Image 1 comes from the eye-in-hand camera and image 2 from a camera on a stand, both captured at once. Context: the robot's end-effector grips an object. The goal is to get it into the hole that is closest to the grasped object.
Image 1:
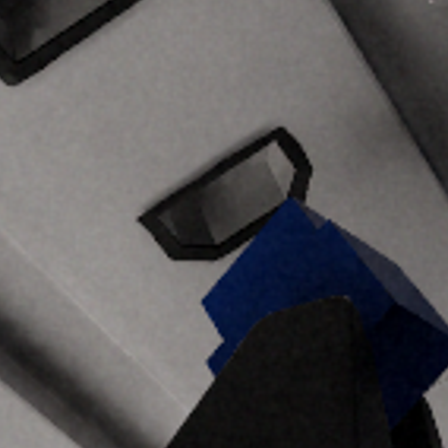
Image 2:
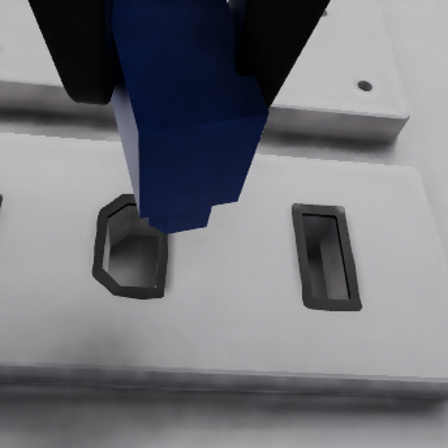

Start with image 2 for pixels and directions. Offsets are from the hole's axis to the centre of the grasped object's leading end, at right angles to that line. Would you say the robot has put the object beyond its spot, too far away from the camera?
No

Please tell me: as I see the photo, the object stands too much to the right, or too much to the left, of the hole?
Too much to the right

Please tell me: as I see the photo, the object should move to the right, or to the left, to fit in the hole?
To the left

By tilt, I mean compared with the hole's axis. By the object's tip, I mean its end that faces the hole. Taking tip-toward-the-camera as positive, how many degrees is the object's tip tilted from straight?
-8 degrees
